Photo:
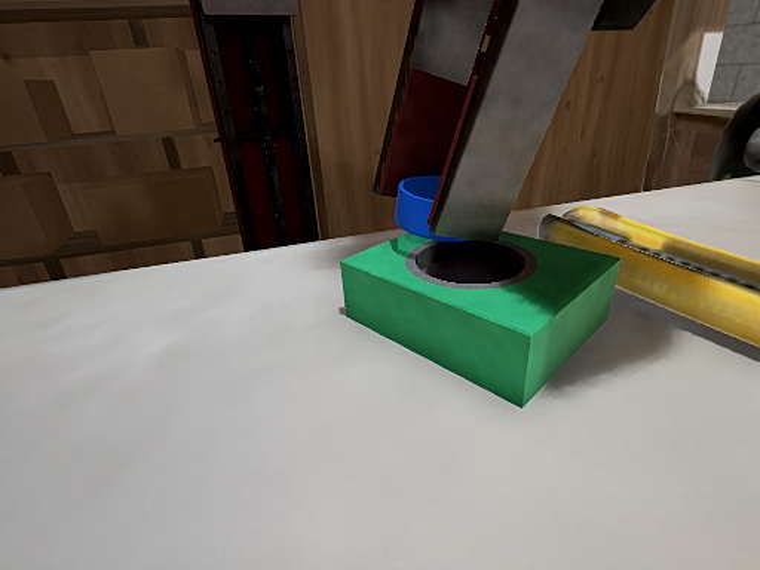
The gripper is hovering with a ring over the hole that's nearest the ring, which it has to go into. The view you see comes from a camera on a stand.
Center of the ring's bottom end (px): (441, 222)
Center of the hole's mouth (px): (469, 259)
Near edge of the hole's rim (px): (470, 283)
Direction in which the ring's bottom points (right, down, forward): [-0.05, 0.87, 0.50]
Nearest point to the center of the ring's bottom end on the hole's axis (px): (470, 236)
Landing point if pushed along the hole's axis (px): (441, 244)

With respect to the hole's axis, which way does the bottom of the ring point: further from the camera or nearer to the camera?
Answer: Further

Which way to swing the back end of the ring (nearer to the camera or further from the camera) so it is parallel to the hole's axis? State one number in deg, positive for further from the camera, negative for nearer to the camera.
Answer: 2

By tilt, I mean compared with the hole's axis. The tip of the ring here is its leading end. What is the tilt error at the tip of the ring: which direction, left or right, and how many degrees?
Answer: Left, 7°

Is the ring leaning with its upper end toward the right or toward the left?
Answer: Its upper end is leaning toward the right.

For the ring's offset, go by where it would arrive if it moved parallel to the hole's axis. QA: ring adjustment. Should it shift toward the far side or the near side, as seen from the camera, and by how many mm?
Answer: Near side, 13.6 mm

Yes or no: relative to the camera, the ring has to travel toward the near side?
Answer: Yes

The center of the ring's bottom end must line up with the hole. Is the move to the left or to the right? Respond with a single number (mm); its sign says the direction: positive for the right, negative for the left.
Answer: 9.6

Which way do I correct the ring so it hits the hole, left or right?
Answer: right
